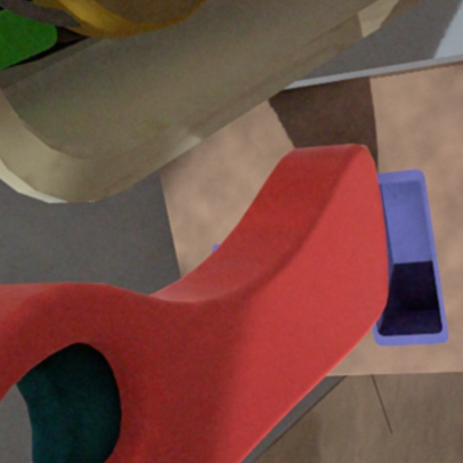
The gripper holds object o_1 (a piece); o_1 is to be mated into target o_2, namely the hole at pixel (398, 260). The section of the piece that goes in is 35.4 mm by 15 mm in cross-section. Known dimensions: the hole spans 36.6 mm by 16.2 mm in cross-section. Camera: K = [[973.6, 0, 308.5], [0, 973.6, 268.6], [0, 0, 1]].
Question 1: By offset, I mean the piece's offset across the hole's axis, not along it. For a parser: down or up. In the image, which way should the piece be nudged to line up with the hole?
down
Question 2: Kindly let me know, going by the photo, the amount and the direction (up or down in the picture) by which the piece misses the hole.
Up, 15 mm
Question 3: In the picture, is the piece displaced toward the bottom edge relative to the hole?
No
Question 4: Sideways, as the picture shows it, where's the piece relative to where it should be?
Too far left
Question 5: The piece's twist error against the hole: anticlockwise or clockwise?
The twist error is clockwise.
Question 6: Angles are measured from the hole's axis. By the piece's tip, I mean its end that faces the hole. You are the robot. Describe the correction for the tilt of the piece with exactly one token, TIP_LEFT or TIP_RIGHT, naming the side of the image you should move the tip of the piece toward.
TIP_RIGHT
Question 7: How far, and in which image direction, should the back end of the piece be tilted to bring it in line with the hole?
2° to the left
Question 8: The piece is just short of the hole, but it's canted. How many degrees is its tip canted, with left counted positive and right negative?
+2°
